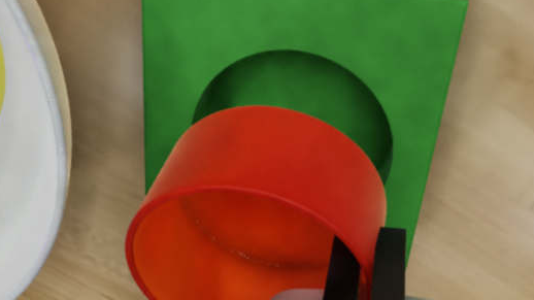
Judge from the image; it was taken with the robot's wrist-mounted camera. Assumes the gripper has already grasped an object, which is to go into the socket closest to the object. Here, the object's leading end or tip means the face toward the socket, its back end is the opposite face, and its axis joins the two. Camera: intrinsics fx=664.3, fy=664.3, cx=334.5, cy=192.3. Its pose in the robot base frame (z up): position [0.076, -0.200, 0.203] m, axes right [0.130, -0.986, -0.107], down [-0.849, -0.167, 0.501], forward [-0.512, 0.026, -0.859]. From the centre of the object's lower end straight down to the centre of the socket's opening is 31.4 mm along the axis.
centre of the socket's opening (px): (291, 148)
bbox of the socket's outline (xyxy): [191, 50, 392, 233]
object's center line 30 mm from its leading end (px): (251, 271)
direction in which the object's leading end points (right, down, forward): [0.16, -0.67, 0.72]
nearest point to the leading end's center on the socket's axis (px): (272, 197)
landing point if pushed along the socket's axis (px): (295, 142)
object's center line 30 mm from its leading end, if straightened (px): (256, 252)
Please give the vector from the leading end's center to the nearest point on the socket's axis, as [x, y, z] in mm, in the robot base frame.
[-2.6, 1.4, 0.0]
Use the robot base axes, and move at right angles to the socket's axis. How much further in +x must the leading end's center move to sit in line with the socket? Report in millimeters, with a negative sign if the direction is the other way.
-2.6
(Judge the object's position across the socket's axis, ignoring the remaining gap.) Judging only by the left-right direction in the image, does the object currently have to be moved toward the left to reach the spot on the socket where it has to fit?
Yes
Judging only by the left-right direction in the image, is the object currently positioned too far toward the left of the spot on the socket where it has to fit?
No
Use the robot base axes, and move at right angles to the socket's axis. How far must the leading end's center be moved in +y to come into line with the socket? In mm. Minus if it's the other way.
1.4
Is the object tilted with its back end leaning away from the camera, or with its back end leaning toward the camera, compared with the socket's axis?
away
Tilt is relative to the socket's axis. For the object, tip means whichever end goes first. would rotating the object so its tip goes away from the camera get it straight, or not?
yes
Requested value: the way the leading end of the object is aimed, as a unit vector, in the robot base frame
[0.22, -0.03, -0.98]
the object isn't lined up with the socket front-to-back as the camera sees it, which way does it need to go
back, away from the camera
